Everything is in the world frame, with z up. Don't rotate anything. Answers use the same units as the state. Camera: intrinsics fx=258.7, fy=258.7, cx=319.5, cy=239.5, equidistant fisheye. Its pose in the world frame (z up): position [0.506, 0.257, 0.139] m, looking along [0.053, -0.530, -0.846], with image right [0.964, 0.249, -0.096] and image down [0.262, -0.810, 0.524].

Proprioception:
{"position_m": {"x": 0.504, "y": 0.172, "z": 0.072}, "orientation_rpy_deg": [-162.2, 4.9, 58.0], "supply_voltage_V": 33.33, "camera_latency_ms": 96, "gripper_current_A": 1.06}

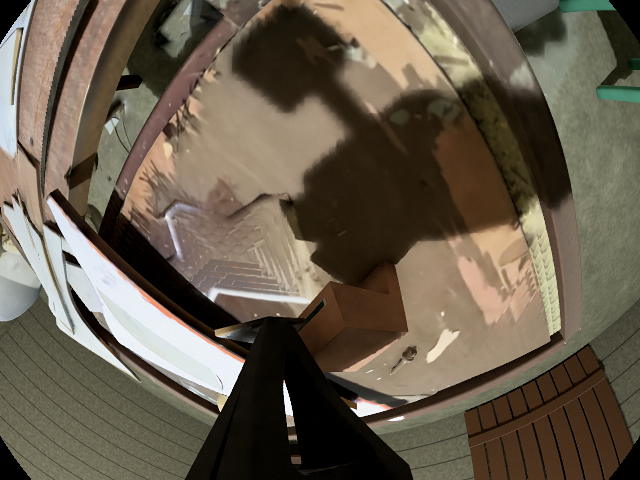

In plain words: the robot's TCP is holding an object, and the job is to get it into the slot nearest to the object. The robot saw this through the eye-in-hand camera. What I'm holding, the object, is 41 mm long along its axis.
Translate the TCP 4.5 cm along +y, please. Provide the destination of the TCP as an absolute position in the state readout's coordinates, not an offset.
{"x": 0.504, "y": 0.217, "z": 0.072}
